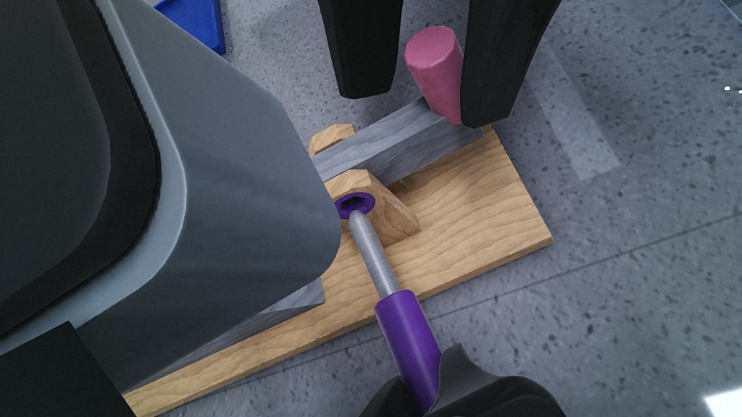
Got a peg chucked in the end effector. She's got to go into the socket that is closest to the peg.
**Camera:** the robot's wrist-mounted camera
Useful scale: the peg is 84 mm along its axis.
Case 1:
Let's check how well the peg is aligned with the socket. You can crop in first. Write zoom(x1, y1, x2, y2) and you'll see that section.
zoom(300, 150, 430, 280)
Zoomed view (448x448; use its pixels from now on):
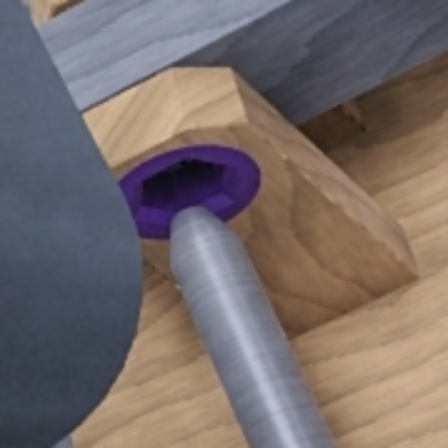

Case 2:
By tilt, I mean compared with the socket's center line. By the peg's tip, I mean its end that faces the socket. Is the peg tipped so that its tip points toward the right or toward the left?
Its tip points toward the left.

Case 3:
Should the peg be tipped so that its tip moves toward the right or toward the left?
Its tip should move toward the right.

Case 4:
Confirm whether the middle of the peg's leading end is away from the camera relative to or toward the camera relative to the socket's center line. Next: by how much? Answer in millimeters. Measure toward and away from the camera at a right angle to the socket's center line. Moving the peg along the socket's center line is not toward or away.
0 mm

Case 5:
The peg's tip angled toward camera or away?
toward

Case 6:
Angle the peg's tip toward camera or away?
away

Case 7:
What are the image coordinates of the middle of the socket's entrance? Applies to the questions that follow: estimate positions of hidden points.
[185, 192]

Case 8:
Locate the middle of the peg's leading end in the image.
[188, 215]

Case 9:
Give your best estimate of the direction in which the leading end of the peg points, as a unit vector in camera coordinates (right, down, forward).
[-0.38, -0.81, 0.46]

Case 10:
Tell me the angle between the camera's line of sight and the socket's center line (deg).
56

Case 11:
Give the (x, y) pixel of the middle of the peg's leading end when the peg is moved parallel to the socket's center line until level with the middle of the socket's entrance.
[182, 193]

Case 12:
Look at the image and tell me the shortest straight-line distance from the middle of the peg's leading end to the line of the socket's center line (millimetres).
0
